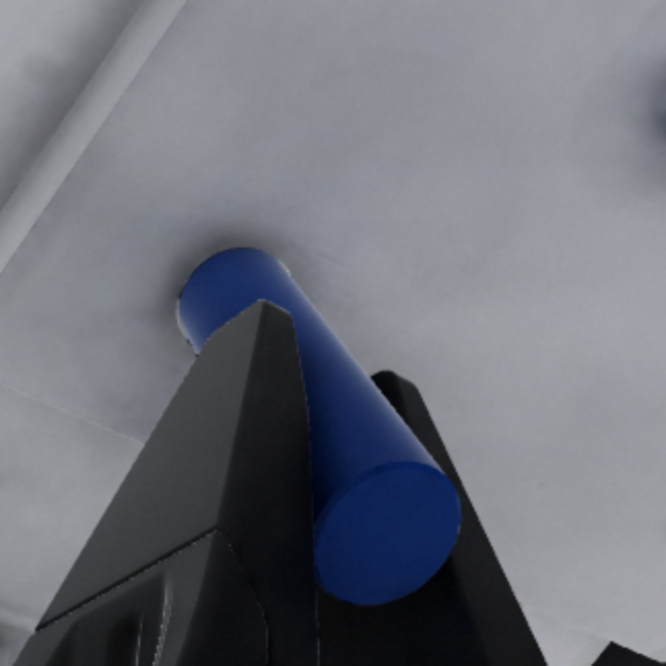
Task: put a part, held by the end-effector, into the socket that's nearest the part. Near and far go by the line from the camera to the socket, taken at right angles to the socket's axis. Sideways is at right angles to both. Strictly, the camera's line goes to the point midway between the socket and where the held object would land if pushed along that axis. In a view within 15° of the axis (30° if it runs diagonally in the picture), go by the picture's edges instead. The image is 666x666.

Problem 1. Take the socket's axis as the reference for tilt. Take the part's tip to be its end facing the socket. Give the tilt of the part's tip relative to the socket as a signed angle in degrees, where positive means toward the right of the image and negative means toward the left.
-3°
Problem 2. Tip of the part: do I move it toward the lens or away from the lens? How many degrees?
Toward the lens, 3°
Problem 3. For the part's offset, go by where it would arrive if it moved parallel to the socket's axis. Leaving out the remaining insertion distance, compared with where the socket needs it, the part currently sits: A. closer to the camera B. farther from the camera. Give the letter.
A
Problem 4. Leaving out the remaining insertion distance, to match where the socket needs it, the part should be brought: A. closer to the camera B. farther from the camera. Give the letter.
B
